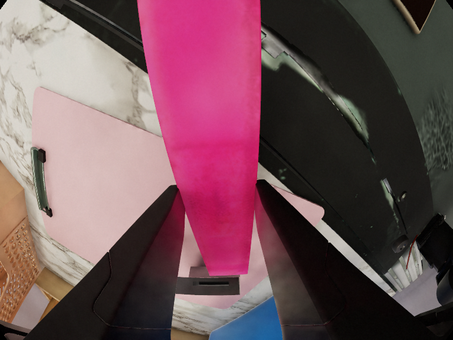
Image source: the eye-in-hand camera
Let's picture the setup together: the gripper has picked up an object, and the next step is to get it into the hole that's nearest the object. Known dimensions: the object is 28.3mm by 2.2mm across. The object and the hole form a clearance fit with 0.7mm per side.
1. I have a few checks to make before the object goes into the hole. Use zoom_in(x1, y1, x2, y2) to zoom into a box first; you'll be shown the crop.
zoom_in(130, 140, 330, 340)
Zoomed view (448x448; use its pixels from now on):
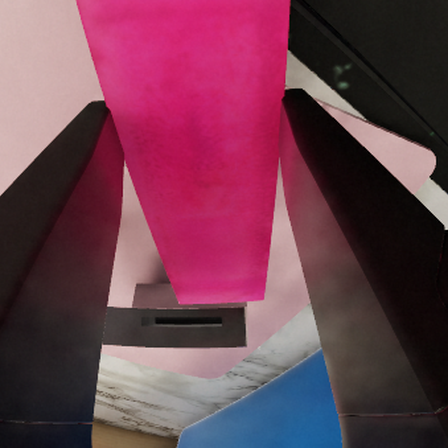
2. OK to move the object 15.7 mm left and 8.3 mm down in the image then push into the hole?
No. Swing the object's rear end 18° down in the image, pivoting on its leading end. Then make that move, and guide it straight in.
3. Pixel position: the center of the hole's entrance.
[180, 322]
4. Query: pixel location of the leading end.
[221, 300]
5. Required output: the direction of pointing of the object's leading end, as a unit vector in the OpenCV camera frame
[0.05, 0.77, 0.64]
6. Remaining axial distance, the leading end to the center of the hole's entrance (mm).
Can't tell exactly from nearly end-on: roughly 9 to 26 mm. A look from the side would help.
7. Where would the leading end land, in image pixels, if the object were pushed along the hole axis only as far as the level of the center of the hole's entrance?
[224, 301]
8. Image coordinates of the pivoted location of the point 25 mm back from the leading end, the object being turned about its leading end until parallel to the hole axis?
[214, 299]
